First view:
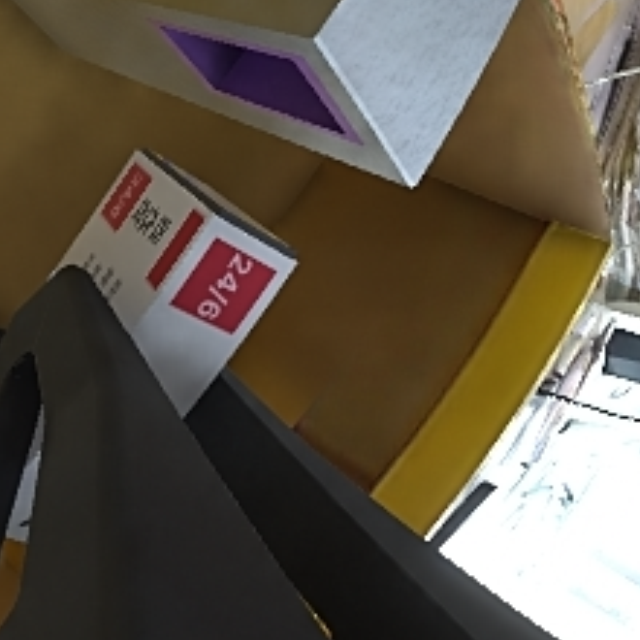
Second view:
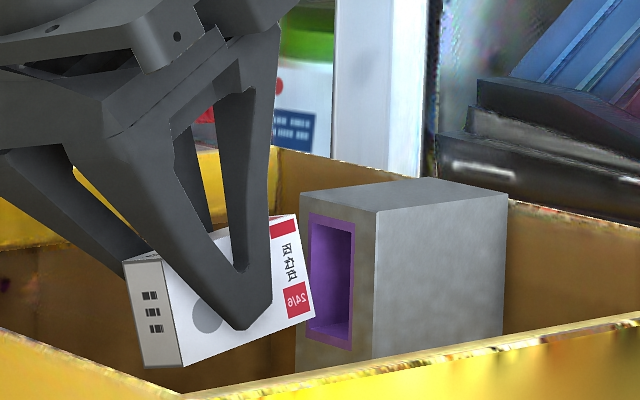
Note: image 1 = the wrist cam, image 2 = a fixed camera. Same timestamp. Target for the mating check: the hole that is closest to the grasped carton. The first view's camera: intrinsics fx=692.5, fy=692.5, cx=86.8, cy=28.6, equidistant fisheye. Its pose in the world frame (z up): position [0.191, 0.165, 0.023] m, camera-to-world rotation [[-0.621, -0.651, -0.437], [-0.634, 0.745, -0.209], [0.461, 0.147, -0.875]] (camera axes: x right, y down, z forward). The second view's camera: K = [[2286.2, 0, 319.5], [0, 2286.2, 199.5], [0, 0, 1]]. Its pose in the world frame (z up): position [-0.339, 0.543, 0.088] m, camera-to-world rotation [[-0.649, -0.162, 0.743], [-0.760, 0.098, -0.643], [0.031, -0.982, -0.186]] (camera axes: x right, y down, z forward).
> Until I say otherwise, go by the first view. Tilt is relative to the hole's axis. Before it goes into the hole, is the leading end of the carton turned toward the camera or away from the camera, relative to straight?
toward

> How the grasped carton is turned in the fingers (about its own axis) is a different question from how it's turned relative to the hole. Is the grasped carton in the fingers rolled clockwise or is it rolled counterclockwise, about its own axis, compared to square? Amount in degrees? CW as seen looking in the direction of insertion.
counterclockwise, 1°

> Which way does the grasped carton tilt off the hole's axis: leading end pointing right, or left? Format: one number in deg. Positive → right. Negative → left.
-4

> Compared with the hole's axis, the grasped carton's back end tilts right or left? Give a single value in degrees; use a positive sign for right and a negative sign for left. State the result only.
4

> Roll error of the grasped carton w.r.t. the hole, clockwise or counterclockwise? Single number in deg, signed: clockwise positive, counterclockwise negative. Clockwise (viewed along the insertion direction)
-12

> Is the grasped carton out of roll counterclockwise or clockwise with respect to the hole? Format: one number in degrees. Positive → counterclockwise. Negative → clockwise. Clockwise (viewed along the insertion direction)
12

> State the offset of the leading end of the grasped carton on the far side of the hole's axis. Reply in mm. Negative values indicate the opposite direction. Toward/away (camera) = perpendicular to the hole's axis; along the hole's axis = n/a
-3.6

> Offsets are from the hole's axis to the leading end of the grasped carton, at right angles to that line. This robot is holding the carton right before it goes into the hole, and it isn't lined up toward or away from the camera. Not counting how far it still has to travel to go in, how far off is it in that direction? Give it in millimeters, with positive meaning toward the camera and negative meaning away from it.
+3.6 mm
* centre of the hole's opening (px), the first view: (247, 77)
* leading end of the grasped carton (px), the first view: (214, 195)
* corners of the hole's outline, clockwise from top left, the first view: (159, 25), (293, 60), (347, 136), (215, 89)
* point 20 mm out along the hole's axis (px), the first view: (165, 184)
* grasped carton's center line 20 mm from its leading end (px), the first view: (132, 312)
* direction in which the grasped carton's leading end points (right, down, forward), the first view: [0.55, -0.83, 0.05]
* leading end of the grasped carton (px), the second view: (288, 265)
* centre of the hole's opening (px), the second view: (329, 281)
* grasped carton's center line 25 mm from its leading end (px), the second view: (227, 287)
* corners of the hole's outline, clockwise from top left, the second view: (311, 222), (351, 232), (348, 341), (309, 329)
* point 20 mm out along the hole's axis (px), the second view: (274, 290)
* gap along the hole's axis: 17.4 mm
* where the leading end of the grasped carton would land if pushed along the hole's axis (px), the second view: (336, 258)
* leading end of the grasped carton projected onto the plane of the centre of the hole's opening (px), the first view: (287, 97)
